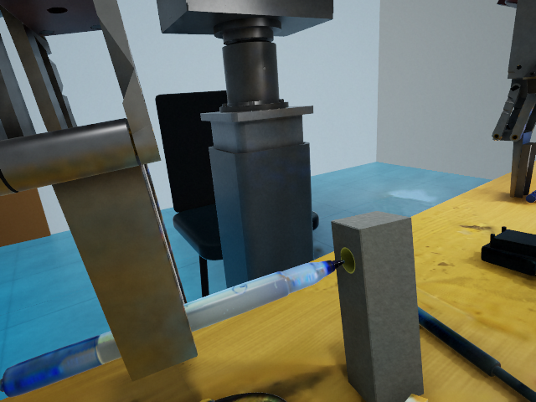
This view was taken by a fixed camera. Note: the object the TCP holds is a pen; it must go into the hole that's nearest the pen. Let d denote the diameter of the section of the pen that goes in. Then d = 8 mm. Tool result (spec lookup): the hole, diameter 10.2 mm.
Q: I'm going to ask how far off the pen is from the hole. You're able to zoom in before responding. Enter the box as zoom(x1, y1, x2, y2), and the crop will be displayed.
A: zoom(270, 210, 370, 310)
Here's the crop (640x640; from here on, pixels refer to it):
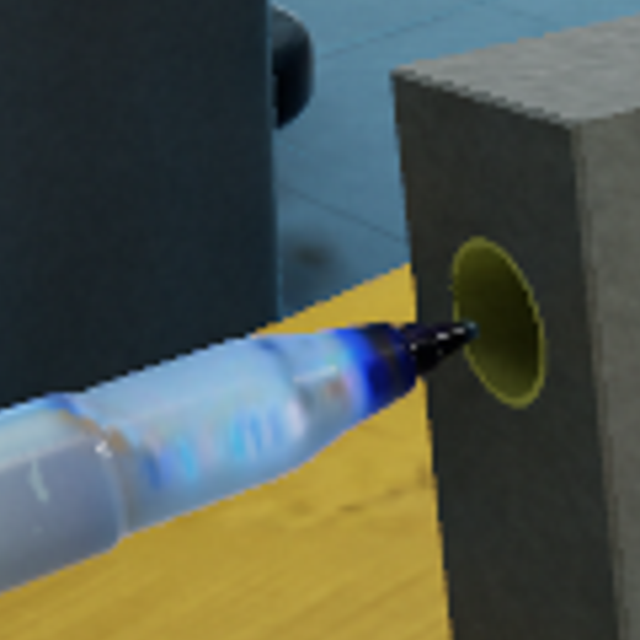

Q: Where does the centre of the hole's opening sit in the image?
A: (496, 321)

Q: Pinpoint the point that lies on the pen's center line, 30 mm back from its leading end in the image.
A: (60, 480)

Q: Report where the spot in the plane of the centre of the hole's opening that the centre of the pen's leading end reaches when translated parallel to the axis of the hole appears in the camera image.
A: (497, 322)

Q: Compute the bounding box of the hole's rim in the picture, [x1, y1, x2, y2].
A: [454, 245, 541, 398]

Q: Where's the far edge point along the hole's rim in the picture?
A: (461, 331)

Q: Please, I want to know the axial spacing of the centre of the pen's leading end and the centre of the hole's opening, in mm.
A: 1.6 mm

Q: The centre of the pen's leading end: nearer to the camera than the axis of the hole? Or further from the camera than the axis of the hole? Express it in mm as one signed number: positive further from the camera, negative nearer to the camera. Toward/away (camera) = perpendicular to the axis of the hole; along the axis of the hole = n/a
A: -0.1

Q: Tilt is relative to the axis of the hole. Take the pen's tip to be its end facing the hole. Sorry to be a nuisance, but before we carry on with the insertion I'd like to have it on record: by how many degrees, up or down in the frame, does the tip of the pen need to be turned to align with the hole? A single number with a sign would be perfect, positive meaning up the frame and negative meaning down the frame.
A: -5°

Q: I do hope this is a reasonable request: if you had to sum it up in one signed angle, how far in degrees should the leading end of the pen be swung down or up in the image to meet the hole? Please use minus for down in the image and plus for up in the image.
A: -5°

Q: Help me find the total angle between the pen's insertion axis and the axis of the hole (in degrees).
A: 6 degrees
